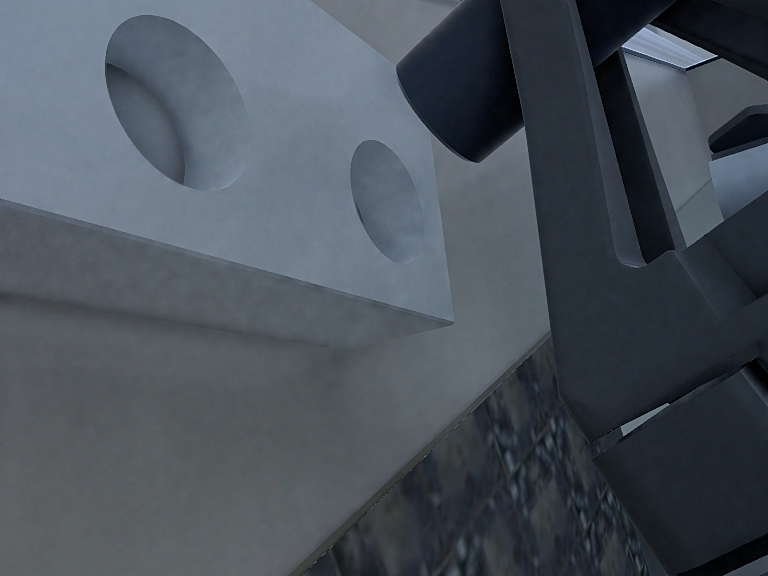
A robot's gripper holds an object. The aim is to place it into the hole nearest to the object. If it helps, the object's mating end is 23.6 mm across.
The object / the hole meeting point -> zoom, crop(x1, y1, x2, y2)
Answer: crop(280, 0, 670, 390)
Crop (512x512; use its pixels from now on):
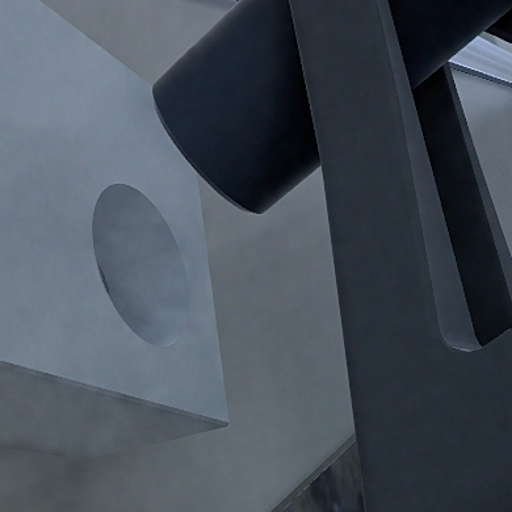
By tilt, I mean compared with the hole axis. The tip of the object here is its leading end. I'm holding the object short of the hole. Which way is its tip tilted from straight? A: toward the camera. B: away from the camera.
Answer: A
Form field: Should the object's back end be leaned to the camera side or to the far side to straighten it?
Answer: The back end should be leaned 7° to the camera side.
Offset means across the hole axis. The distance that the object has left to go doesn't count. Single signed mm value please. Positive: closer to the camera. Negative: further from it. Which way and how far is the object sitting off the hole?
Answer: -5
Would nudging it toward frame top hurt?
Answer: Yes
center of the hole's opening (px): (143, 264)
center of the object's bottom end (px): (207, 150)
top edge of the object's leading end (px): (155, 85)
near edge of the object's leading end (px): (179, 154)
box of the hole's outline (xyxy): [92, 184, 189, 346]
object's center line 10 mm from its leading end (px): (261, 102)
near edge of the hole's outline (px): (103, 284)
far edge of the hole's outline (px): (178, 247)
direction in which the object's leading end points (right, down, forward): [-0.70, 0.55, 0.45]
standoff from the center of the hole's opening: 13 mm
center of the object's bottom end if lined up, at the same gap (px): (223, 235)
